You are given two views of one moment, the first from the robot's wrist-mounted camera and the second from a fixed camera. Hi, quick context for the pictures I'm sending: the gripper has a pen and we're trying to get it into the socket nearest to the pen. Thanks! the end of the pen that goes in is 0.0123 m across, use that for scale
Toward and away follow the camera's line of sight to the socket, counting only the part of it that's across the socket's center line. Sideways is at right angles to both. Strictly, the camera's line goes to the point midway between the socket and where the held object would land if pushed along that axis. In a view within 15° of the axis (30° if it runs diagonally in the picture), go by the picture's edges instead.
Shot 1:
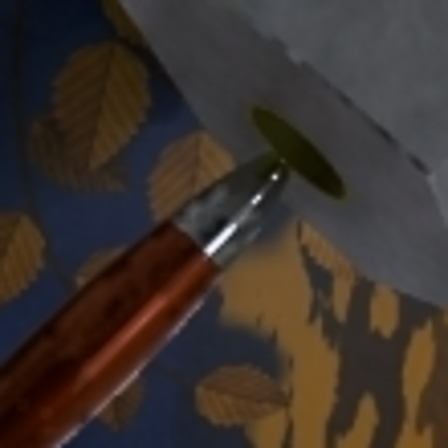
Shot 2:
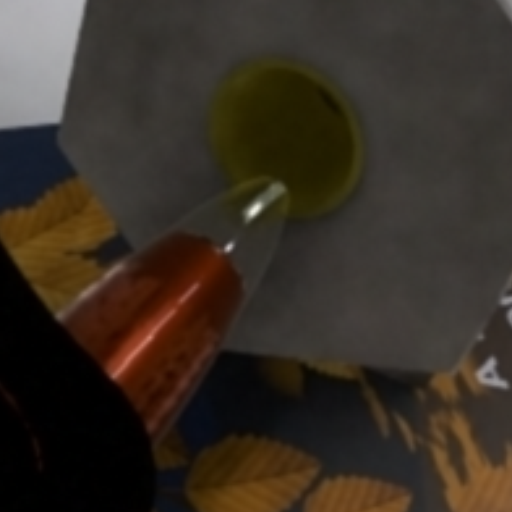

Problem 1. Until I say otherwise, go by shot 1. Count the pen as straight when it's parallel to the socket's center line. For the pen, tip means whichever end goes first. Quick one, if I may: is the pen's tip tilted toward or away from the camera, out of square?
Toward
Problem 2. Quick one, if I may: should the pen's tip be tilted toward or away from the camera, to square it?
Away
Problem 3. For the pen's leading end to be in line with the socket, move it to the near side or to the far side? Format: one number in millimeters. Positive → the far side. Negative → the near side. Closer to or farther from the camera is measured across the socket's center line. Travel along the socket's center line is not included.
-5.4
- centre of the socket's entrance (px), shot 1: (298, 153)
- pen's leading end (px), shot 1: (282, 159)
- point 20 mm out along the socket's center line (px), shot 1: (184, 272)
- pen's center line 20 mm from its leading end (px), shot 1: (168, 271)
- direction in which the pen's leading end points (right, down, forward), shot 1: [0.70, -0.70, -0.14]
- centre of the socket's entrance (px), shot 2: (282, 140)
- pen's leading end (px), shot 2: (273, 190)
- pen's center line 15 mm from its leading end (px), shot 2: (197, 275)
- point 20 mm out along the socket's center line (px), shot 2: (178, 226)
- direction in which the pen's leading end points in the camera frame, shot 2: [0.47, -0.47, 0.74]
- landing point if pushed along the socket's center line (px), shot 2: (276, 188)
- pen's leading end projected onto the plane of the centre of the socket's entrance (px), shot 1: (285, 156)
